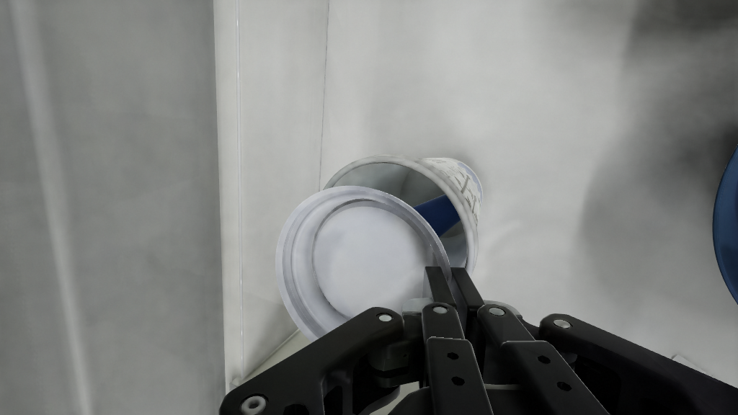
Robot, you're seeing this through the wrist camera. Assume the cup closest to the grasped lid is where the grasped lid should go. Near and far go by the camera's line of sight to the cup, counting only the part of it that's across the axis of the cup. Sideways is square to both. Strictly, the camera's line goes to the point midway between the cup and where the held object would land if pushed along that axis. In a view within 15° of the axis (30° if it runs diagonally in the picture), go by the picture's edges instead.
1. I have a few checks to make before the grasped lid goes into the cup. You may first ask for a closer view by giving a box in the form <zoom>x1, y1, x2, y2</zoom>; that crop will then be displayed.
<zoom>250, 20, 620, 390</zoom>
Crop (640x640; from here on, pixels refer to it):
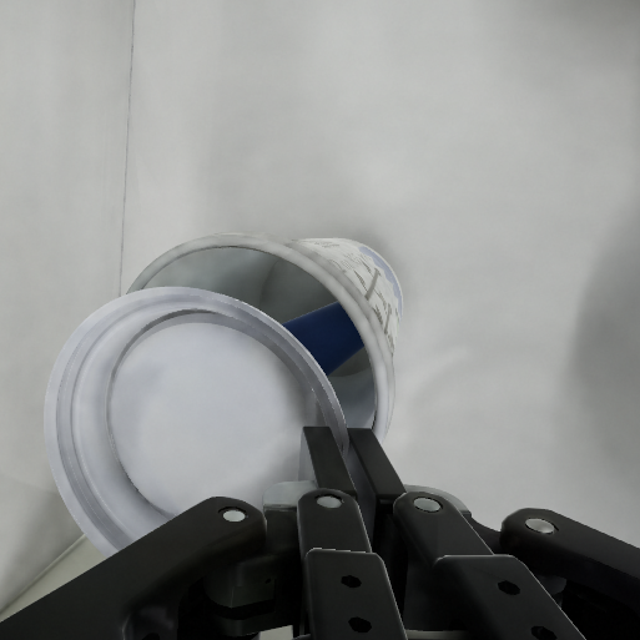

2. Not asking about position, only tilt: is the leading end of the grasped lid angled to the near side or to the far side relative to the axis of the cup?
far side

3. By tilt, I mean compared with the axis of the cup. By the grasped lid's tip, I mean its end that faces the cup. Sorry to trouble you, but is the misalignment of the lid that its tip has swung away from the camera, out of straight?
Yes

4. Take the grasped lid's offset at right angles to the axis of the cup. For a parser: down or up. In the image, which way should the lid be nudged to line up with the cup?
up

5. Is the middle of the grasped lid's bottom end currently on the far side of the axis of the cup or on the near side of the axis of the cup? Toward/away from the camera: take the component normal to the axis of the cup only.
far side

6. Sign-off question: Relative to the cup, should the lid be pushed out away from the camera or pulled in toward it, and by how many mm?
In toward the camera, 13.0 mm
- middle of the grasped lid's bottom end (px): [210, 427]
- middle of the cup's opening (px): [234, 384]
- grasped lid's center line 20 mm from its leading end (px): [183, 452]
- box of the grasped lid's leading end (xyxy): [104, 307, 332, 540]
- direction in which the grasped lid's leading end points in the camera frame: [0.38, -0.19, 0.91]
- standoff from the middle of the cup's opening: 0.0052 m
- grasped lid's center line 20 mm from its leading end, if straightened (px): [180, 454]
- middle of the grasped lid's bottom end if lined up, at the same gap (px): [228, 390]
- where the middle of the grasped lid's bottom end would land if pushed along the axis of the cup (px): [217, 421]
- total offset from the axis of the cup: 0.0140 m
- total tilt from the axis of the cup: 4°
